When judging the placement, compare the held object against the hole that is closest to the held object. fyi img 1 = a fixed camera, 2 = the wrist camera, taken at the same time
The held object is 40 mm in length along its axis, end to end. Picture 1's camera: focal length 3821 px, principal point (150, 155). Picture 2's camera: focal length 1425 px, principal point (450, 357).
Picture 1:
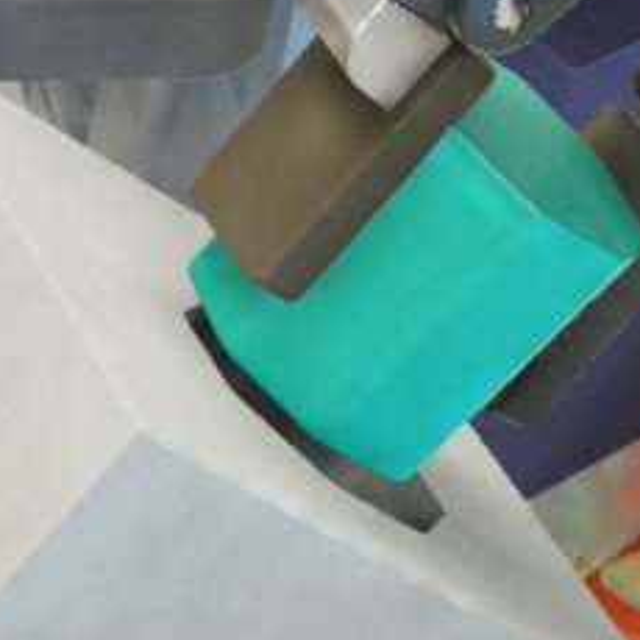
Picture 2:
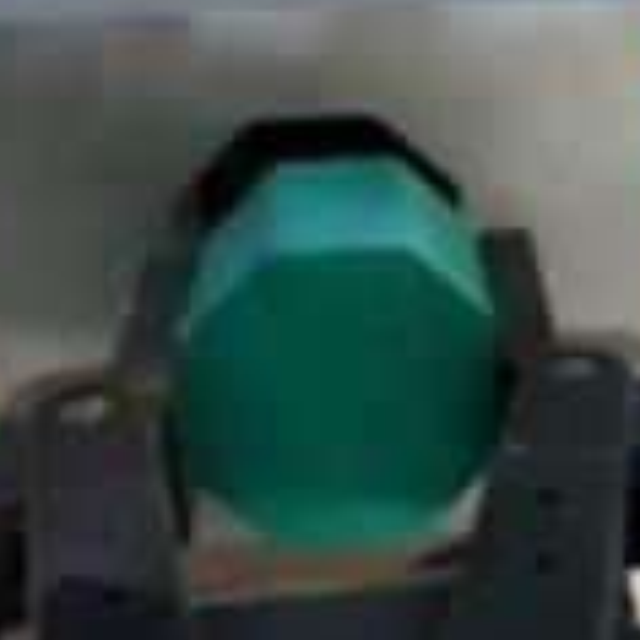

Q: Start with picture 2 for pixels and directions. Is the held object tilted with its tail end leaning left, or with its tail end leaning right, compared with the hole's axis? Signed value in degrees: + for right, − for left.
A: 1

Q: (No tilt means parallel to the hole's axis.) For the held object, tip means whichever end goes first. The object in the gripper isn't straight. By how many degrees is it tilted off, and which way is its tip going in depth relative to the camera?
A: 6°, tip away from the camera

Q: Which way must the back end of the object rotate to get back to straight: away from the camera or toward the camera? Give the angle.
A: Away from the camera, 6°

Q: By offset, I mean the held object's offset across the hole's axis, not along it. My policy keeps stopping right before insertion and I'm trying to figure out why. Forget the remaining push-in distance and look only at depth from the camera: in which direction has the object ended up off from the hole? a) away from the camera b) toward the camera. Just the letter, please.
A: a

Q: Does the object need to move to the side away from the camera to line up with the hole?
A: No
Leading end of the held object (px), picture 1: (307, 363)
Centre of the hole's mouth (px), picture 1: (315, 414)
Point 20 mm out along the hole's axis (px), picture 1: (423, 295)
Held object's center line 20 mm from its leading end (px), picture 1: (417, 252)
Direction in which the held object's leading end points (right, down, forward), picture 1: [-0.65, 0.69, 0.31]
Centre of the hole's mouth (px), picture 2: (321, 251)
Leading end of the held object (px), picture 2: (343, 288)
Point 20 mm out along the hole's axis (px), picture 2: (314, 316)
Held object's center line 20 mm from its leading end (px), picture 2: (342, 342)
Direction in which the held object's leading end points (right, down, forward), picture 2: [-0.06, -0.39, 0.92]
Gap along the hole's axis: 3.8 mm
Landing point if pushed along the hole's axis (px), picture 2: (344, 276)
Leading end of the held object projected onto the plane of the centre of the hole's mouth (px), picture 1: (286, 385)
